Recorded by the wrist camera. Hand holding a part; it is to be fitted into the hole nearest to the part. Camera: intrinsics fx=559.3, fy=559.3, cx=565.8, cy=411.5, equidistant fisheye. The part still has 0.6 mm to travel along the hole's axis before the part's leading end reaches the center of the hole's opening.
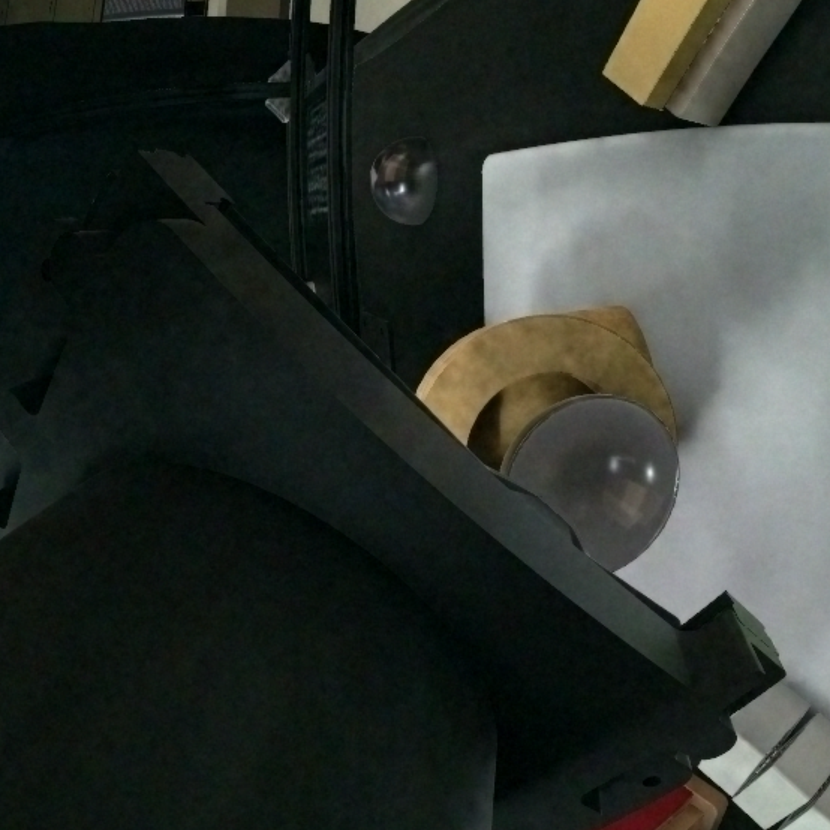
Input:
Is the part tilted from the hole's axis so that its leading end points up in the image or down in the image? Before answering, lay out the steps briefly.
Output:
Leading end at (560,464)
20 mm back along its center line: (587,484)
If it were straight, that would be at (581,479)
The difference has a component of 6.4 px down in the image
At about 3.59 px/mm, that's 6.4 / 3.59 = 1.8 mm
Its back end leans asin(1.8 / 20) = 5° that way, so its leading end points up in the image
So: up
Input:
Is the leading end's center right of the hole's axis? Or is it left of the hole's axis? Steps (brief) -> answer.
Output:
Leading end at (560,464), hole at (552,457)
Gap along the axis ≈ 0.6 mm
Pushed straight in, it lands at (559,463)
Its miss has a component of 6.9 px right
Scale that way ≈ 3.18 px/mm
Offset = 6.9 / 3.18 = 2.2 mm
So: right
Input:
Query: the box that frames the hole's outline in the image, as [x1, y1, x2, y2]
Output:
[465, 371, 633, 538]
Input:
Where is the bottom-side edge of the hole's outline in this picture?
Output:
(553,540)
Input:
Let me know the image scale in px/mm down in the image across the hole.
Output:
3.2
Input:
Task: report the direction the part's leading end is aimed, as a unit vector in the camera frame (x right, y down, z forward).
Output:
[-0.38, -0.20, 0.90]
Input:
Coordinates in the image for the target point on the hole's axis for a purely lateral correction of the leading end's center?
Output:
(553,458)
